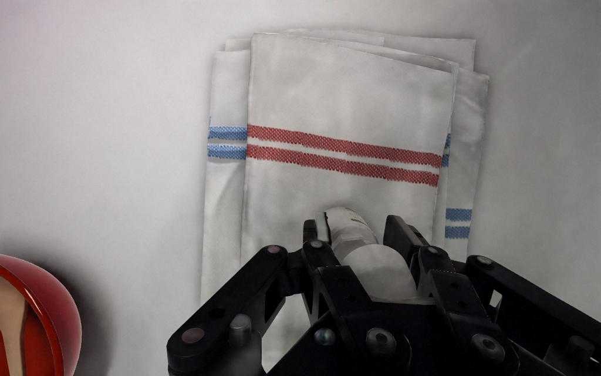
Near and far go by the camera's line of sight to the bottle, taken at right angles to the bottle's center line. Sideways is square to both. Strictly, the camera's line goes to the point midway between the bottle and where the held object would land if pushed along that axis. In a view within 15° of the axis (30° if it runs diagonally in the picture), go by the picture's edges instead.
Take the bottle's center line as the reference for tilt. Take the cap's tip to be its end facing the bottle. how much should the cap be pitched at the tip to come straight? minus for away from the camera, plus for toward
-6°

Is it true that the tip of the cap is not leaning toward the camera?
No

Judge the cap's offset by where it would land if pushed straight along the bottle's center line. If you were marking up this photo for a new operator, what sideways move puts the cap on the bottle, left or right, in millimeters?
Left, 3 mm

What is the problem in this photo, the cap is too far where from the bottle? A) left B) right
B
